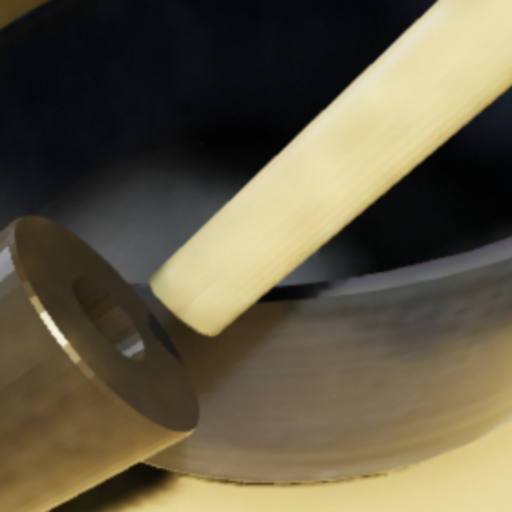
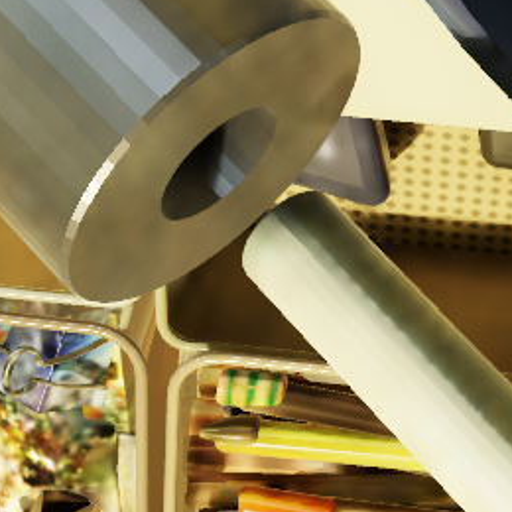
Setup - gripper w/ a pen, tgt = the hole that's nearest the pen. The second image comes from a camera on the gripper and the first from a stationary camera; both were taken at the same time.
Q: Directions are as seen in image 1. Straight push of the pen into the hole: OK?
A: Not yet. Tilt the pen's back end 9° toward the bottom of the picture and 2° away from the viewer, pivoting on its leading end. Shift the pen 3 mm toward the top of the picture. Then slide it straight in.
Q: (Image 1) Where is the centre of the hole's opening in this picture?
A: (108, 315)
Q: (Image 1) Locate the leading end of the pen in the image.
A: (180, 308)
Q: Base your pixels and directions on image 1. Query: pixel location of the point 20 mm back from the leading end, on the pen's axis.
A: (363, 142)
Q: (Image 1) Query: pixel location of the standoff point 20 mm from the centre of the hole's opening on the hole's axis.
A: (297, 185)
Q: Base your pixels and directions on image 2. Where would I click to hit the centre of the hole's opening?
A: (219, 164)
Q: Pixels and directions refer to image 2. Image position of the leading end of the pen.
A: (283, 231)
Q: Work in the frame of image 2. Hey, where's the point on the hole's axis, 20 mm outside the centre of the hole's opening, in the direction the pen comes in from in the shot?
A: (411, 360)
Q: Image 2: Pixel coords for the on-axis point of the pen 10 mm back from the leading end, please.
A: (371, 323)
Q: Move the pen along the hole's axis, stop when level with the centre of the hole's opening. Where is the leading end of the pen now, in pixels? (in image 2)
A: (230, 176)
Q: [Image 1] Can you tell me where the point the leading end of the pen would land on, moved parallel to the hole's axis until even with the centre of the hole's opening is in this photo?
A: (130, 340)
